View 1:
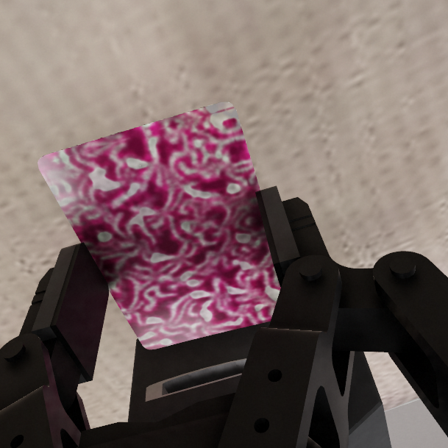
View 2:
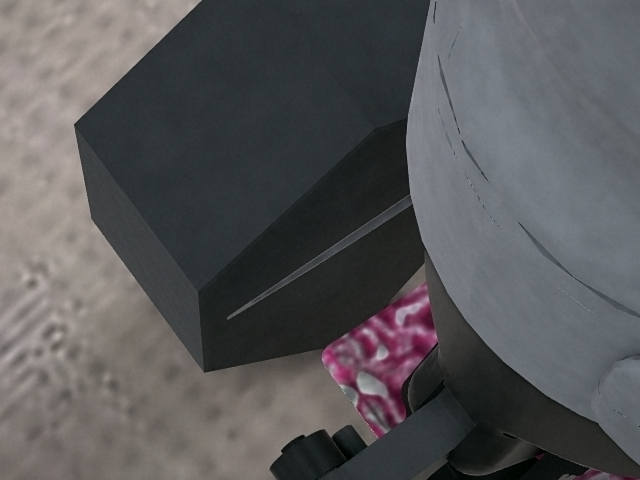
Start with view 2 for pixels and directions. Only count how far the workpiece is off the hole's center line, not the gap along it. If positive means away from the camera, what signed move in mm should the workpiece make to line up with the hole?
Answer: -3 mm

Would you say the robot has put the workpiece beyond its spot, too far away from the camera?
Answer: Yes

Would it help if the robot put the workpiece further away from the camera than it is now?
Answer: No

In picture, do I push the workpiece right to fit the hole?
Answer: No
